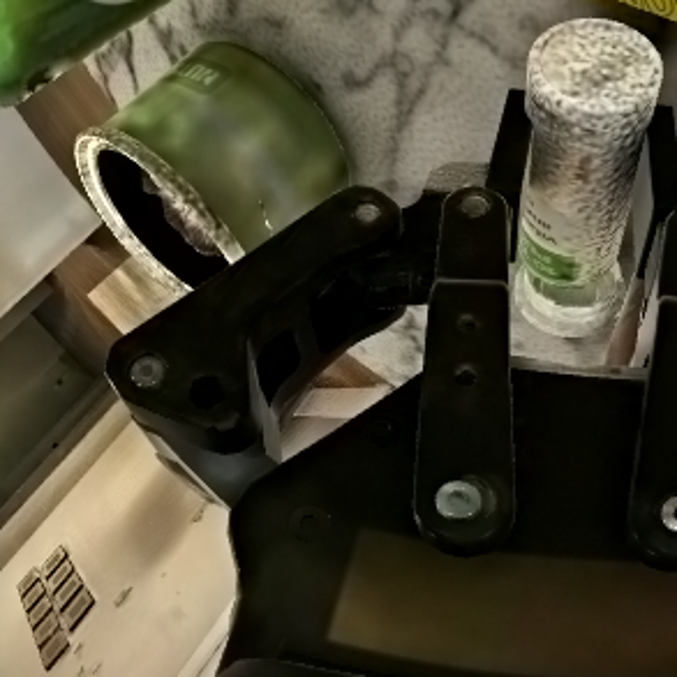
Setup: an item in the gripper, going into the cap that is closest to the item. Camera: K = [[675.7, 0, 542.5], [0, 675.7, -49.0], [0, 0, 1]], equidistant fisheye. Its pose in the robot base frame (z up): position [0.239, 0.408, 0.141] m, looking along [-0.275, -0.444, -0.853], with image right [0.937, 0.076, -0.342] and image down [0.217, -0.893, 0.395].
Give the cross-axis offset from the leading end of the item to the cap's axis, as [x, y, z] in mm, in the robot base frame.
[3.3, 0.1, 2.1]
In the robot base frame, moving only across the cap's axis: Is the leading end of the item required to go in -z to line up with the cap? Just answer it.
No
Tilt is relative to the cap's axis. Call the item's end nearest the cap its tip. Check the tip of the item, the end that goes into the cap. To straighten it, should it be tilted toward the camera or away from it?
Toward the camera
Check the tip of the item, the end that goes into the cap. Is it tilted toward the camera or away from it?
Away from it
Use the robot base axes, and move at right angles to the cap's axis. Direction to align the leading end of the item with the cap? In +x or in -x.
+x
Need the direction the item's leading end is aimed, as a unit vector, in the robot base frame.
[-0.03, -0.99, -0.15]
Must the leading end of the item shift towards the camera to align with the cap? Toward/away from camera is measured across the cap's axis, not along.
Yes
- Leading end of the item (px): (566, 255)
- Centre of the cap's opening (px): (573, 270)
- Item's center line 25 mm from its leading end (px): (573, 212)
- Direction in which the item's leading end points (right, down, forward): [-0.05, 0.82, 0.58]
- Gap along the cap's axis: 3.0 mm
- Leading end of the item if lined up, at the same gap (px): (574, 264)
